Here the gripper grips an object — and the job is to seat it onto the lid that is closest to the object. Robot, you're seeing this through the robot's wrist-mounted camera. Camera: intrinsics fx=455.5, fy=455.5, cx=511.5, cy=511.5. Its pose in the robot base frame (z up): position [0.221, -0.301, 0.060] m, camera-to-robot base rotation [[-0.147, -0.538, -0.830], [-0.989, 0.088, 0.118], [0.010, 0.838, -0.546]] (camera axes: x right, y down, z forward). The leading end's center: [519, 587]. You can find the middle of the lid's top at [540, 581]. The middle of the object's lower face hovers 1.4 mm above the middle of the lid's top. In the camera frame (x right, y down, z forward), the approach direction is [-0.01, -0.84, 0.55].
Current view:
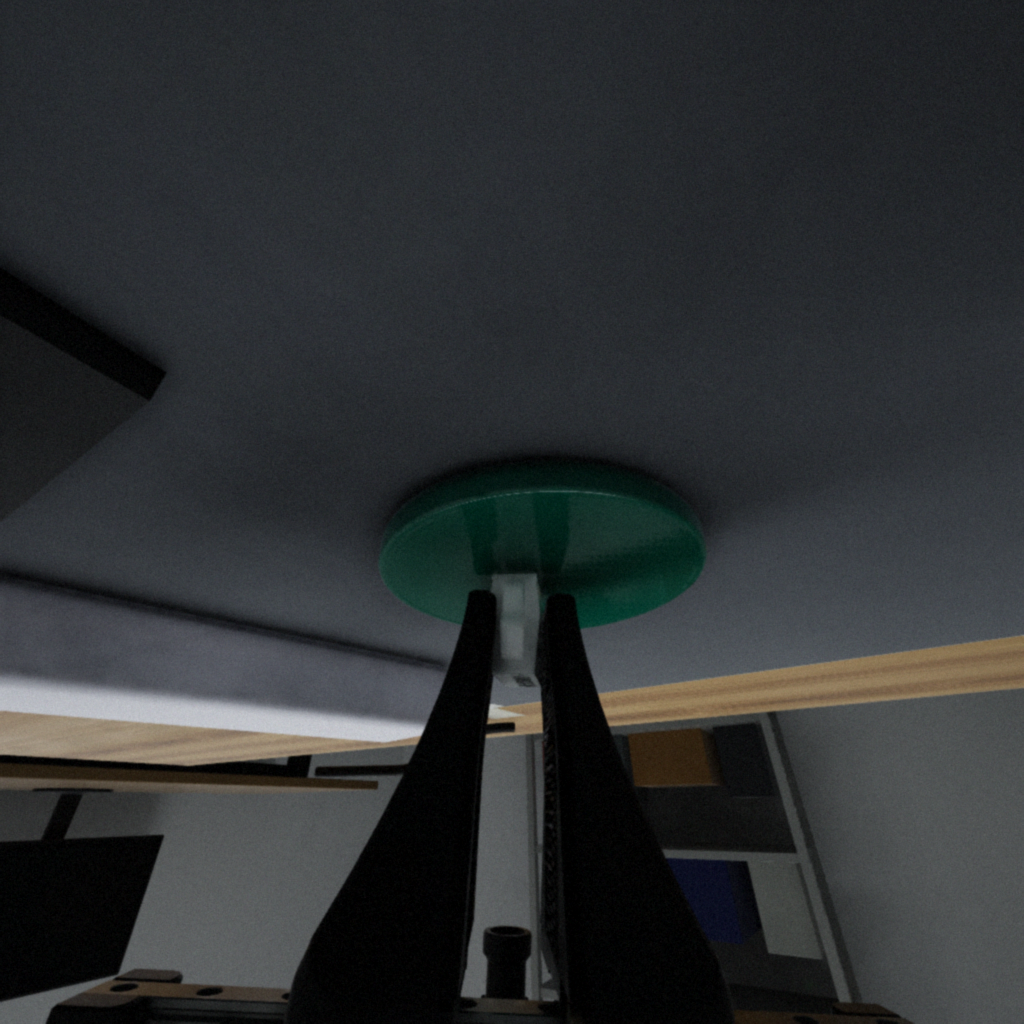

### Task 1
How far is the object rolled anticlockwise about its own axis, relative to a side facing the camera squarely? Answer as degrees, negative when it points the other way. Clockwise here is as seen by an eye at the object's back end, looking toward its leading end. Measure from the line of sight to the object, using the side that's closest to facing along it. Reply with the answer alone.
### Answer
6
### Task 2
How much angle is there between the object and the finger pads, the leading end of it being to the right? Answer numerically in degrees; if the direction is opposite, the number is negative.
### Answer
-3
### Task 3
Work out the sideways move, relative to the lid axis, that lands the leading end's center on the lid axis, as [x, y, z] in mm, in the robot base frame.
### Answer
[-0.1, -5.8, 0.0]
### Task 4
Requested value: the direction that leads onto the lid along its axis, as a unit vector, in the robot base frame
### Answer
[0.00, 0.00, -1.00]
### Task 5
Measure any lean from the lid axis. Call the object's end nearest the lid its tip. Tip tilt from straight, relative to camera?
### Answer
5° toward the camera.
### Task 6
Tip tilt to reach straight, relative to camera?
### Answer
5° away from the camera.
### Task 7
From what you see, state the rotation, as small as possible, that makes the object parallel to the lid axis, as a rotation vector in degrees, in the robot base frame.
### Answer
[0, 5, 0]
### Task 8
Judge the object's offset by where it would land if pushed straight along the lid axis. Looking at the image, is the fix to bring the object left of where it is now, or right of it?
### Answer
The fix is to bring it right.
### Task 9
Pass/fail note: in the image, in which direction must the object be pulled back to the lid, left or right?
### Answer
Right
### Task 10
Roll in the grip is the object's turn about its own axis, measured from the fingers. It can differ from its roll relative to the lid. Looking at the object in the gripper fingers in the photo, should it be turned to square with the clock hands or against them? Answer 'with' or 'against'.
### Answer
with
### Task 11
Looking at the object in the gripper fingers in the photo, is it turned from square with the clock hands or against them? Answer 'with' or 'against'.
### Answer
against
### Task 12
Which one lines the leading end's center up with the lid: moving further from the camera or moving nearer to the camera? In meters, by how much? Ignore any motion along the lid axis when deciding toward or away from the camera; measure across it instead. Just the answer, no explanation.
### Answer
0.0005 m nearer
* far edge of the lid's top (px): [539, 632]
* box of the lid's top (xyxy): [378, 488, 706, 632]
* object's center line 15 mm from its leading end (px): [520, 643]
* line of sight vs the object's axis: 71 deg
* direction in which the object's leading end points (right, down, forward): [-0.01, -0.88, 0.48]
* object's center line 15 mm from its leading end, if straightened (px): [520, 642]
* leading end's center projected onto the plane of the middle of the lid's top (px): [519, 583]
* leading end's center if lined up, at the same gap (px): [540, 586]
